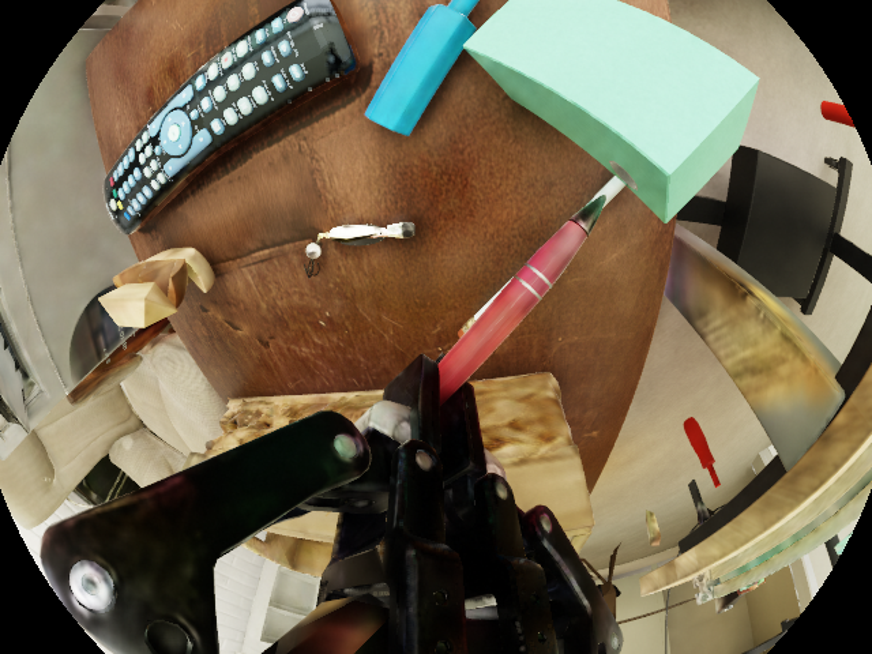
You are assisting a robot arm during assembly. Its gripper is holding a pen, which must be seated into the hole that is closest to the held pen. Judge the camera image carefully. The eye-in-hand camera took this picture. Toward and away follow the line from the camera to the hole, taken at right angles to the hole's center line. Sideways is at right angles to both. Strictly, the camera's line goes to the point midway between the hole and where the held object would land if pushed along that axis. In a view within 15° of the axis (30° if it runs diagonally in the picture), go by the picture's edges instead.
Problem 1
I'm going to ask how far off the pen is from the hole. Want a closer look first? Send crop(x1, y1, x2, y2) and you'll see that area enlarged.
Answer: crop(530, 120, 680, 270)
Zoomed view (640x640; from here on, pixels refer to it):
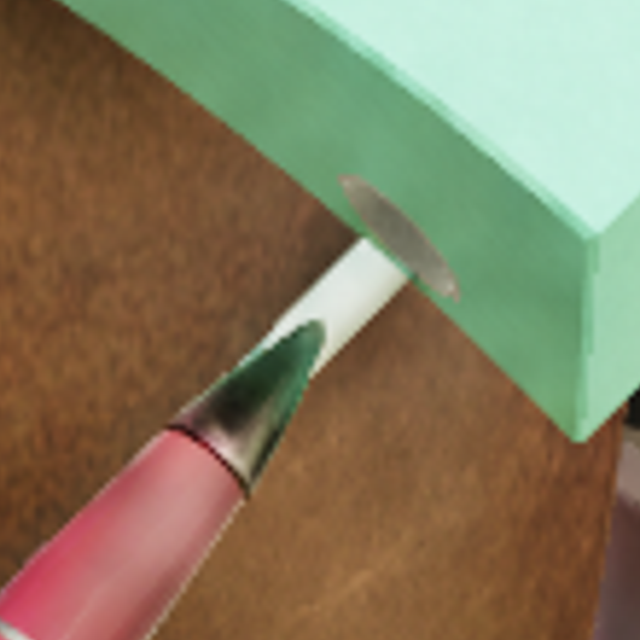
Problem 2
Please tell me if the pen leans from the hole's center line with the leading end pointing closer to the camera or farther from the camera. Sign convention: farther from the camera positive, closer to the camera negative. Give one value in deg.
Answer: 17.6
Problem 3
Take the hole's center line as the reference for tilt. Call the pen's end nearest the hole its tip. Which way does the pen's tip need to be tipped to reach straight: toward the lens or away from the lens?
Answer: Toward the lens, by 17.6°.
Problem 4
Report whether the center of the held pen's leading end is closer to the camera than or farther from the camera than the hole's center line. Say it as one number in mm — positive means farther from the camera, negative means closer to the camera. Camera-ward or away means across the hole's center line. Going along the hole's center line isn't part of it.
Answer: -4.7
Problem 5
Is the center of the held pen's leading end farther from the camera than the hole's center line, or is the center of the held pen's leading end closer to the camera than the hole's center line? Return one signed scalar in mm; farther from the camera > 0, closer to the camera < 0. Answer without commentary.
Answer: -4.7
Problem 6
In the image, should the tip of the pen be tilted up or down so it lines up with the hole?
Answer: down
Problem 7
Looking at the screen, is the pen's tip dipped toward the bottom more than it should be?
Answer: No
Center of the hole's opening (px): [399, 235]
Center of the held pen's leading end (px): [326, 316]
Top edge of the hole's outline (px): [346, 181]
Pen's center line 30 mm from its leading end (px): [96, 594]
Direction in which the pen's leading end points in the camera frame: [0.64, -0.74, -0.20]
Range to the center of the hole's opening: 12.0 cm
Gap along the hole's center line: 10.4 mm
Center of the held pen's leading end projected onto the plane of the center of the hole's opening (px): [413, 230]
